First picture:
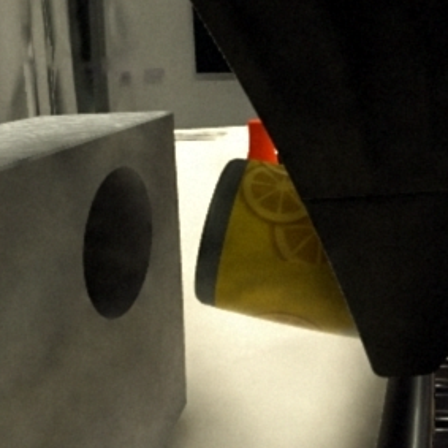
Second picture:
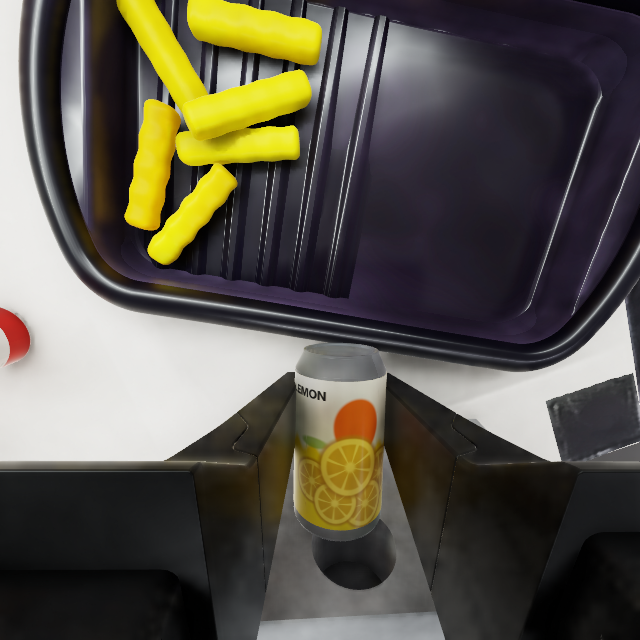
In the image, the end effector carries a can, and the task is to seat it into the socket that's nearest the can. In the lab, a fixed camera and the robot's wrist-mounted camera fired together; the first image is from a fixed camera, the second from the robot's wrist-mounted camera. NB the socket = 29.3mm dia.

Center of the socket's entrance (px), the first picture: [123, 243]
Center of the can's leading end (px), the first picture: [217, 230]
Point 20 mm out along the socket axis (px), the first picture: [227, 252]
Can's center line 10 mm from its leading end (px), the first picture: [269, 241]
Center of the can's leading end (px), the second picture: [336, 508]
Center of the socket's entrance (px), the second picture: [353, 543]
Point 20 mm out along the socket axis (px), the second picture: [355, 495]
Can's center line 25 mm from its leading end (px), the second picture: [338, 434]
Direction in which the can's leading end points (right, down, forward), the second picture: [-0.02, 1.00, 0.09]
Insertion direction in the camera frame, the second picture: [-0.01, 0.97, 0.26]
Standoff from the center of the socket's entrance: 16.7 mm
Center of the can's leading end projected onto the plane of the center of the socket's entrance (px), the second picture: [335, 548]
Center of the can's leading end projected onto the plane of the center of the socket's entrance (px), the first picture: [136, 224]

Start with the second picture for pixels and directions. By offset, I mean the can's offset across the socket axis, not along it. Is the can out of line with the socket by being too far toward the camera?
Yes

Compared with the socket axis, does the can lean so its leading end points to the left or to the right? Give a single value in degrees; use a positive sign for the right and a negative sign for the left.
1

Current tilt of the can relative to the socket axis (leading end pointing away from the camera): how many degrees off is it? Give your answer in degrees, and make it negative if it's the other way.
-10

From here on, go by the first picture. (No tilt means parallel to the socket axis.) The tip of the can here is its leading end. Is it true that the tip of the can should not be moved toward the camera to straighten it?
Yes

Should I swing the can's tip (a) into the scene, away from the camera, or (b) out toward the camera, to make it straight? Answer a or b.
a
